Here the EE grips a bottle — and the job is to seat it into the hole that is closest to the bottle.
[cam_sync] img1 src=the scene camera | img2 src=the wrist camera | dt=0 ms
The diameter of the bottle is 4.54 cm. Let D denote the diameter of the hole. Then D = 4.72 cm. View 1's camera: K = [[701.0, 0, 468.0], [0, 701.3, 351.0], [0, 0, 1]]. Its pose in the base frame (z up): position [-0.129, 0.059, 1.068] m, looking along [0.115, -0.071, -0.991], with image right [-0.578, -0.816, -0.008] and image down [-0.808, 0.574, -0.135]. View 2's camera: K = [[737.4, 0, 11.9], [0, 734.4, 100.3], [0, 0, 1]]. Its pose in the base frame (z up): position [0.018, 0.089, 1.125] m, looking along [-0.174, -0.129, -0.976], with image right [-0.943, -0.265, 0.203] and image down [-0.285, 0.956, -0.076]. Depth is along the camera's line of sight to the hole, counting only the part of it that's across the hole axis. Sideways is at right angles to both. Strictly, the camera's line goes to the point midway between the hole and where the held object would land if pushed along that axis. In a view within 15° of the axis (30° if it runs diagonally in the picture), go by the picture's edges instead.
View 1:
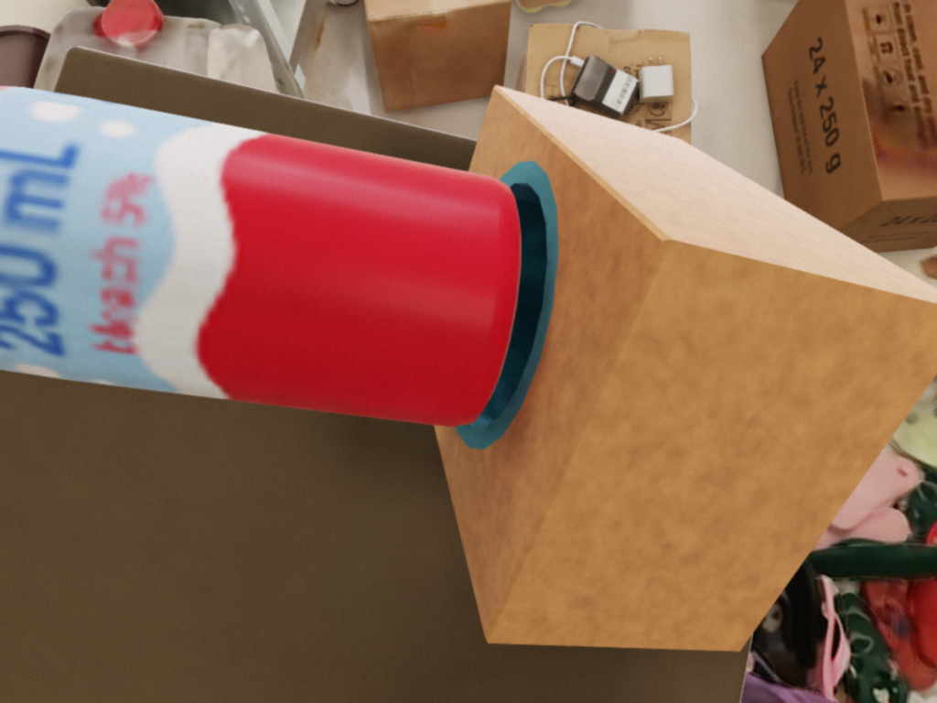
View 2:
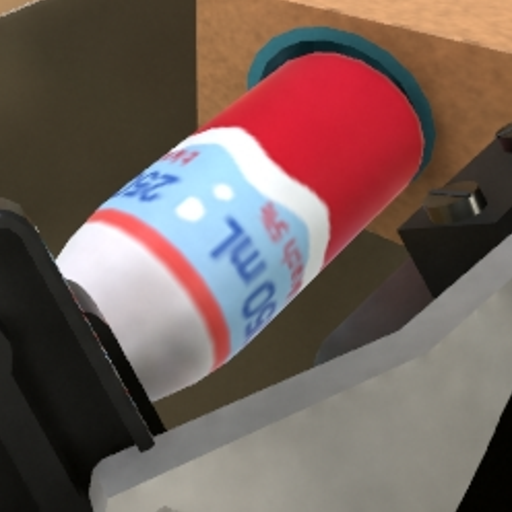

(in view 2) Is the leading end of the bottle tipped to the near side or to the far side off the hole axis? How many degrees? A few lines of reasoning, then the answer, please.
If it were straight, the bottle would be seen about 40° from end-on
It's seen about 47° from end-on
Its tail end leans 47 - 40 = 7° to the far side, so its leading end points to the near side
Answer: 7° to the near side
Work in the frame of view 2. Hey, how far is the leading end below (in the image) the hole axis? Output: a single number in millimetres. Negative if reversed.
3.9
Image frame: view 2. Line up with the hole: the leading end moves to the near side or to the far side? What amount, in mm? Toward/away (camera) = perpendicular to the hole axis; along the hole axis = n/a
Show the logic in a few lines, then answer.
View 2: leading end at [348, 118], hole at [332, 114]
View 1: leading end at [491, 306], hole at [493, 305]
Let g be the gap along the axis, d the offset away from view 2's camera, and s the offset downward in view 2
s ≈ 3.9 mm
In view 2 it looks -2.0 mm out along the axis: 0.65 g + 0.76 d - 0.01 s = -2.0
In view 1 it looks 0.4 mm out along the axis: 0.95 g + 0.26 d - 0.19 s = 0.4
Solving: g = 2.5 mm, d = -4.7 mm
Answer: 4.7 mm to the far side
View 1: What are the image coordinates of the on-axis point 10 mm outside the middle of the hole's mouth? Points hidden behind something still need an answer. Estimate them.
[444, 296]
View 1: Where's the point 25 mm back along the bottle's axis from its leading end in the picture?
[355, 285]
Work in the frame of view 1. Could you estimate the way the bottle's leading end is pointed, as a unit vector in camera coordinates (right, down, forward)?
[0.97, 0.14, 0.19]
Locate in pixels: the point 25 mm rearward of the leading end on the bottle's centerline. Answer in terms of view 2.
[294, 164]
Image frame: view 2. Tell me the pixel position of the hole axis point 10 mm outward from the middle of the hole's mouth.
[315, 130]
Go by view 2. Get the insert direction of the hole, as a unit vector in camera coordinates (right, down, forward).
[0.72, -0.46, 0.52]
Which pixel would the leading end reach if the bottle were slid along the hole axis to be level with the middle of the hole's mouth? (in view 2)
[352, 114]
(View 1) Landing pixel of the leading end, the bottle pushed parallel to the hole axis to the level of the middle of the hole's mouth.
[503, 309]
